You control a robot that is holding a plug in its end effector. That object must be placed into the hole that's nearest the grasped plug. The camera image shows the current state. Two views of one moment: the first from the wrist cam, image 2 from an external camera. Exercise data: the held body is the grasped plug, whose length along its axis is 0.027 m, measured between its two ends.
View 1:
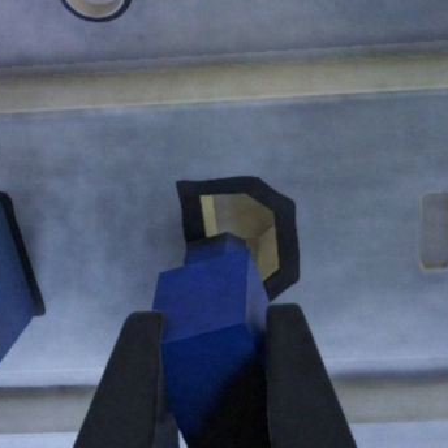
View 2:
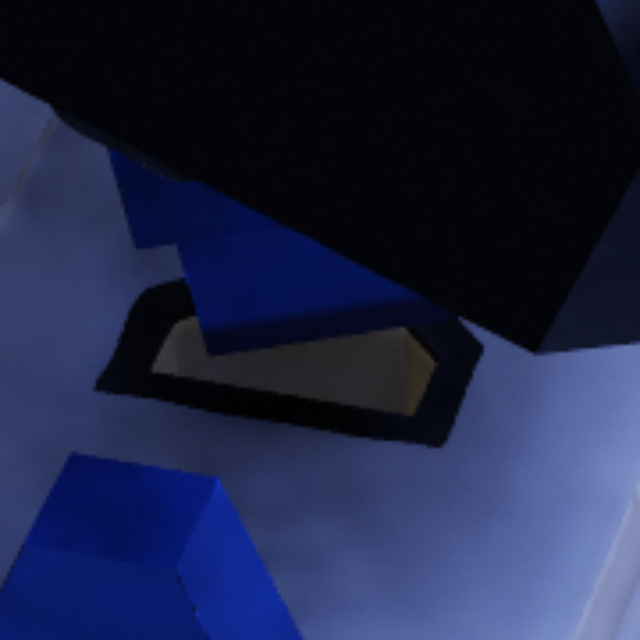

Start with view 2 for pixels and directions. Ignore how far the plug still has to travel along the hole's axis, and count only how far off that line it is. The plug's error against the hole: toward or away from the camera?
Toward
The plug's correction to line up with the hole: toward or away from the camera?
Away
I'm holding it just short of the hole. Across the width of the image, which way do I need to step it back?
To the left.
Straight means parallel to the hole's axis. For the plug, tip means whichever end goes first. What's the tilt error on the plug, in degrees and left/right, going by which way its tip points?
11.4° right
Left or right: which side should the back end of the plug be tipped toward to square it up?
Right
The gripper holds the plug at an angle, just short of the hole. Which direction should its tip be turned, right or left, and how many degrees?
Left, 11.4 degrees
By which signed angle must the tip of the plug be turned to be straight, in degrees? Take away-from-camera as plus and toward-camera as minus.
+5.5°
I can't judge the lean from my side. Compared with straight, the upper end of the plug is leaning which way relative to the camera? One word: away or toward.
away
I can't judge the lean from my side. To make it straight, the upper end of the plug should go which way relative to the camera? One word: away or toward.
toward
